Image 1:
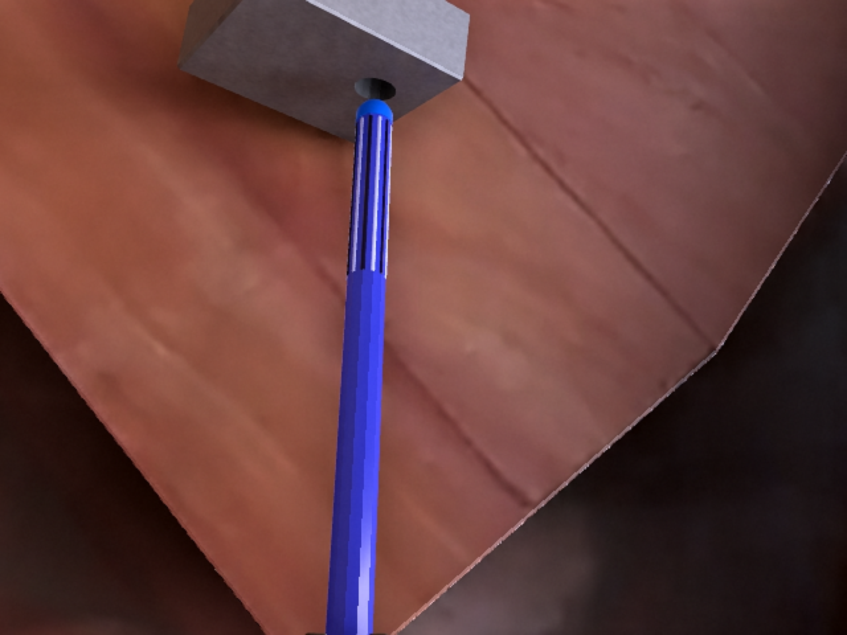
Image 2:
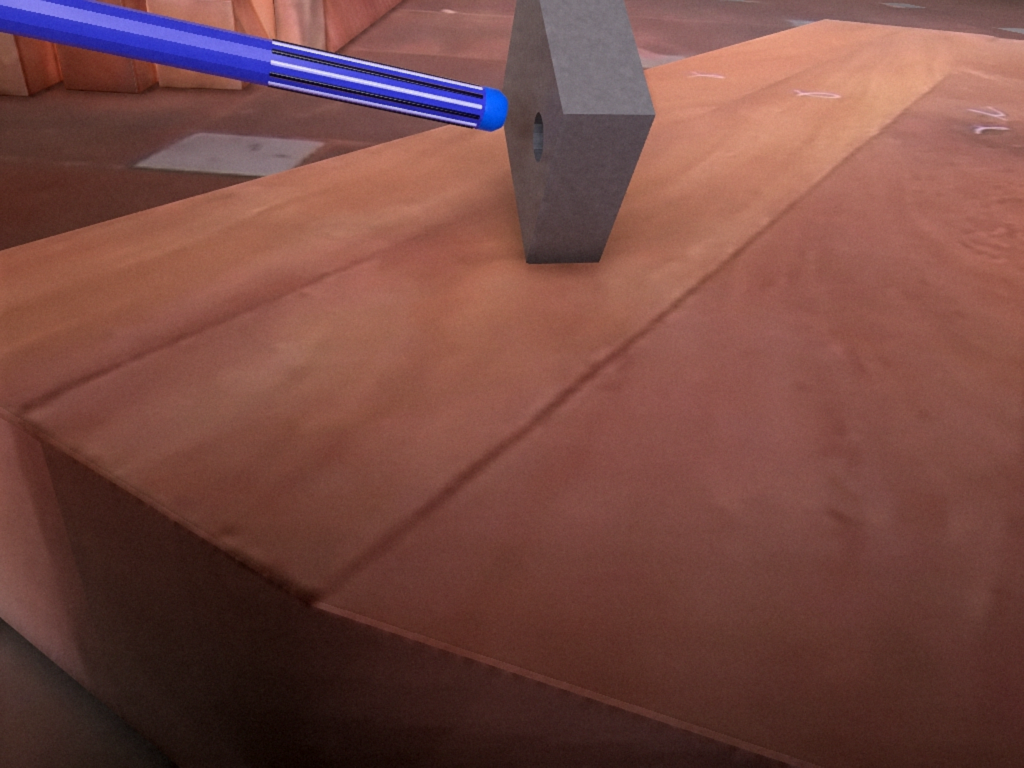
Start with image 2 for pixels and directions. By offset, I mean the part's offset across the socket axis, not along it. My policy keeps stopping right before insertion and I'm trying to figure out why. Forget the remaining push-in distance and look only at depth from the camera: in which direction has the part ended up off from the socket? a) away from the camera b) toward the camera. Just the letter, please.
b
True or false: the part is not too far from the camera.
True
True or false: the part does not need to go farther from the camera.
False
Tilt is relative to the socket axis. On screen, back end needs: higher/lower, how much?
Lower, 10°
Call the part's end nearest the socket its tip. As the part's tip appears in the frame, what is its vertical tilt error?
Tip tilted down
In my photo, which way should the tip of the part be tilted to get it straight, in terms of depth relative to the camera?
Toward the camera
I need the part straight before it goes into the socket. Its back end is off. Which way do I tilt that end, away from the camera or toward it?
Away from the camera.
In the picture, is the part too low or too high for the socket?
It's too high in the picture.
